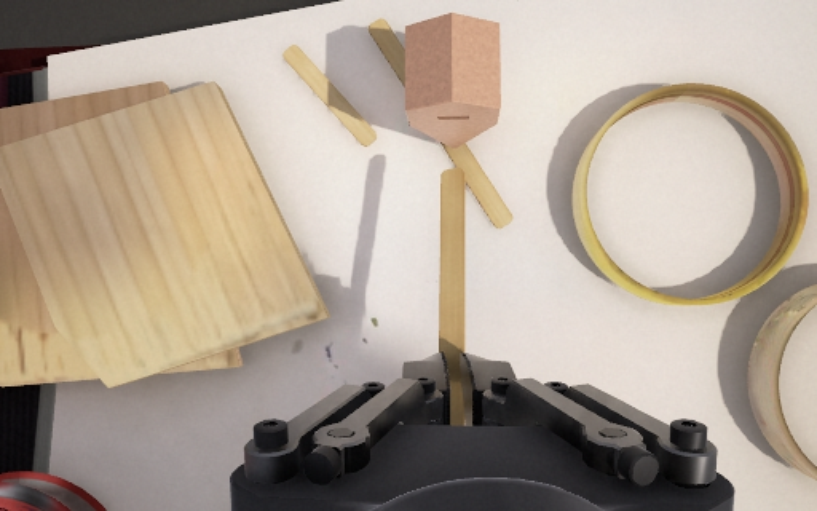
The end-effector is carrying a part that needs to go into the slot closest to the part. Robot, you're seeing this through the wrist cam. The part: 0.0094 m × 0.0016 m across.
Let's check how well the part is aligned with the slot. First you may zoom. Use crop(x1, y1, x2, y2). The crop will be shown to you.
crop(350, 70, 520, 240)
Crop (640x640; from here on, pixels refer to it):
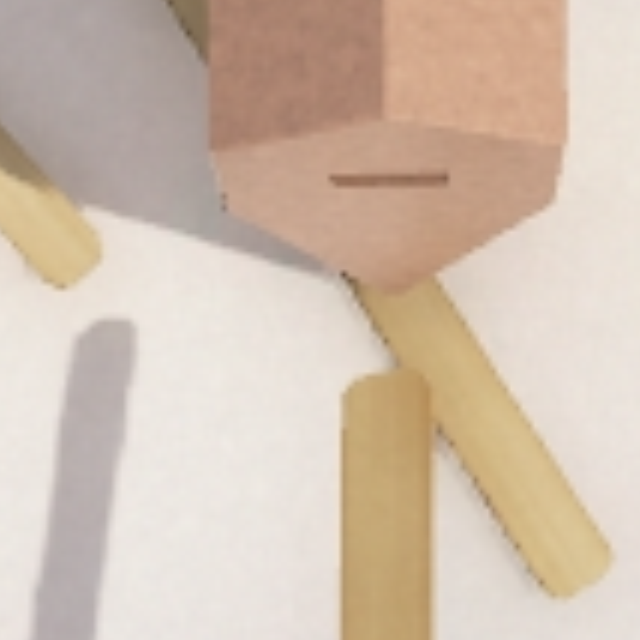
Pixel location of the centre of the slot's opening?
[388, 179]
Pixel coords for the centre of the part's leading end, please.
[388, 373]
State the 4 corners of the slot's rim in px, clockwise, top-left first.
[328, 175], [448, 172], [447, 184], [330, 187]
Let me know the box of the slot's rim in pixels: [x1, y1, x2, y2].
[328, 172, 448, 187]
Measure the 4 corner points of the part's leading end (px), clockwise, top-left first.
[344, 377], [425, 364], [431, 370], [350, 383]
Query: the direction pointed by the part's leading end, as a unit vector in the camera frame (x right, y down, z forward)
[0.02, -0.97, 0.26]
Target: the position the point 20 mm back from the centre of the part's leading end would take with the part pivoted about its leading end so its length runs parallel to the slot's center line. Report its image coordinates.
[389, 570]
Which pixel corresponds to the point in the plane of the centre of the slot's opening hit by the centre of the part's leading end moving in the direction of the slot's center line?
[386, 179]
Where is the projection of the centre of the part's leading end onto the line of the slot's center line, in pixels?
[389, 373]
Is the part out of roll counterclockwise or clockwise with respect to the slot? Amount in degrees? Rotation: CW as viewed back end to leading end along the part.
Can't tell exactly from this view: somewhere between 3° counterclockwise and 33° counterclockwise. A closer look or another angle would help.
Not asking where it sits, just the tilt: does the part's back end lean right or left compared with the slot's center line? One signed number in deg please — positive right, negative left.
-1
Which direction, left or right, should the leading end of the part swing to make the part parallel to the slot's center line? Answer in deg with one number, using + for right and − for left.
-1
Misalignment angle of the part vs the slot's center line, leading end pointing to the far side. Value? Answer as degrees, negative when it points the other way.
+10
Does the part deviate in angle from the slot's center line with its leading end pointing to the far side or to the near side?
Far side
